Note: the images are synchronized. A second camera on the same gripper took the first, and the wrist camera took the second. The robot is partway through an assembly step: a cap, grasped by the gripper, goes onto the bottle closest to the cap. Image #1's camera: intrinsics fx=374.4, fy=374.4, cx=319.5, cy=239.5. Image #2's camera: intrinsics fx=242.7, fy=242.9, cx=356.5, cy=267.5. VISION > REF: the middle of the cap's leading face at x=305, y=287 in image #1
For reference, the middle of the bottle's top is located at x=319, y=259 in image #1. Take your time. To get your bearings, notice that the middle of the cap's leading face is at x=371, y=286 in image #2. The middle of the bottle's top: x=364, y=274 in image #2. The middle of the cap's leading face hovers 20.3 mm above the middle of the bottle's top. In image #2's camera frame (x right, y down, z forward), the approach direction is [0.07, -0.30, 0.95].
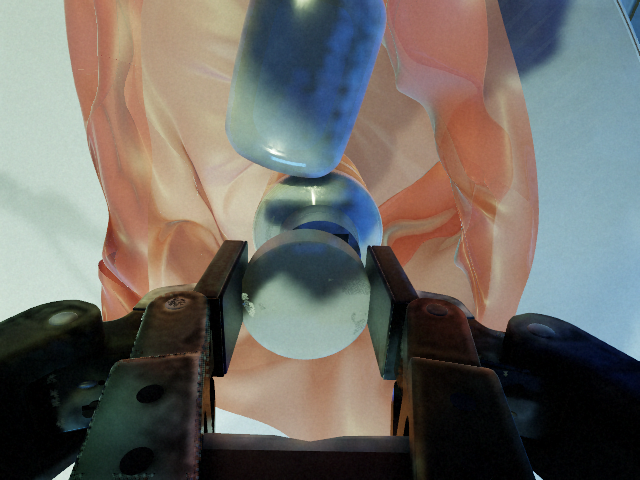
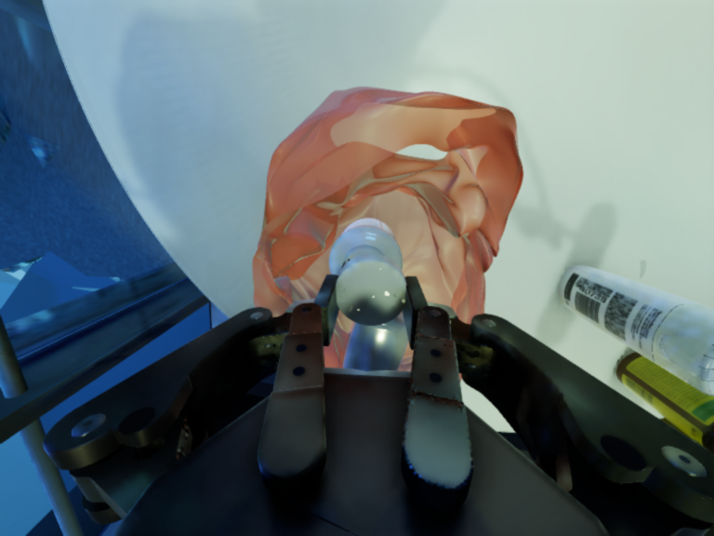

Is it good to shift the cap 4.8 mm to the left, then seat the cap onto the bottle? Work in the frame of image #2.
No. Tilt the cap's tail end 3 degrees toward the viewer, pivoting on its leading end. Then make that move, and guide it straight on.
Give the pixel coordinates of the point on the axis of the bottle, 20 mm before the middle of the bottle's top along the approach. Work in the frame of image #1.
x=320, y=287
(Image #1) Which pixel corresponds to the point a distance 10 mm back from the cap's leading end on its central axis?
x=305, y=302
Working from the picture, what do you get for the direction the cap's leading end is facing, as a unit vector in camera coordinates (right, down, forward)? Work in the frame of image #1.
[-0.03, -0.35, 0.94]
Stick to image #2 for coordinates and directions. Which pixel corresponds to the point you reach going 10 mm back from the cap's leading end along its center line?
x=370, y=293
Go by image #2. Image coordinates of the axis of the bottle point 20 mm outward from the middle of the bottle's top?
x=362, y=285
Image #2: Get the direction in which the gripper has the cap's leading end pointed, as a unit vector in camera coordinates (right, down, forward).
[0.07, -0.35, 0.93]
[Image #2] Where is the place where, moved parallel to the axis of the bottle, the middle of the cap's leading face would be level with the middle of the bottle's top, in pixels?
x=371, y=274
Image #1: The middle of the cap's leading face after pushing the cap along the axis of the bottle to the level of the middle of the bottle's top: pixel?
x=306, y=259
